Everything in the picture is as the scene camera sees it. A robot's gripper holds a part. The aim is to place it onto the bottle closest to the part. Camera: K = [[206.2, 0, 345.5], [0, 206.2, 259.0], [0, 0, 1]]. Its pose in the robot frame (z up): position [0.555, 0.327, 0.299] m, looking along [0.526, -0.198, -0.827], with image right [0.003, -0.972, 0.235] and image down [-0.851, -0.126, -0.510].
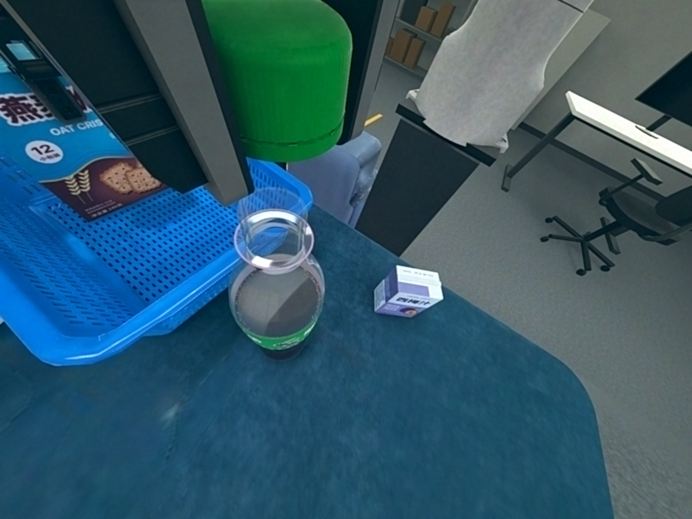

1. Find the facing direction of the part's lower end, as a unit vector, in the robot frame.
[0.07, -0.07, -0.99]

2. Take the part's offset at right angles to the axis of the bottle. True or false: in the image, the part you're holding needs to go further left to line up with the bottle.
True

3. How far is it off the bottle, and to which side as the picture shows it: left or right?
2.3 mm to the right

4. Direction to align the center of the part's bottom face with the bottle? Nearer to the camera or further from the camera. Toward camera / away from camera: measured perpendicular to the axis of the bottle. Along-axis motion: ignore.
Further

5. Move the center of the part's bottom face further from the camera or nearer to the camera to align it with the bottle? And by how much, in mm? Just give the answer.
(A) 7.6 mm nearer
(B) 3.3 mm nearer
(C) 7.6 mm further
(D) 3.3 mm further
D

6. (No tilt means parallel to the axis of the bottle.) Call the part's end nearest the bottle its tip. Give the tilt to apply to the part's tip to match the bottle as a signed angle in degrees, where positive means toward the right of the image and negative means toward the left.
-4.8°

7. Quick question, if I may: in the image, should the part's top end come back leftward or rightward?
It should come back 4.8° rightward.

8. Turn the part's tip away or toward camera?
toward

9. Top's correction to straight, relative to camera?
3.4° away from the camera.

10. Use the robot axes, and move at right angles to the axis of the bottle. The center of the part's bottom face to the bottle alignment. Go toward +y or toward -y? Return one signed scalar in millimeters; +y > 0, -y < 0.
3.0

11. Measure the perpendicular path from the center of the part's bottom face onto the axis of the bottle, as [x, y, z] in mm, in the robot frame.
[2.8, 3.0, 0.0]
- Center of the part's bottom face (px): [277, 117]
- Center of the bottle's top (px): [274, 210]
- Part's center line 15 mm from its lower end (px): [265, 24]
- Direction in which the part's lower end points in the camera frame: [-0.17, 0.45, 0.88]
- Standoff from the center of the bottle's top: 33.9 mm
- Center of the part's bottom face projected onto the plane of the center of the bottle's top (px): [280, 216]
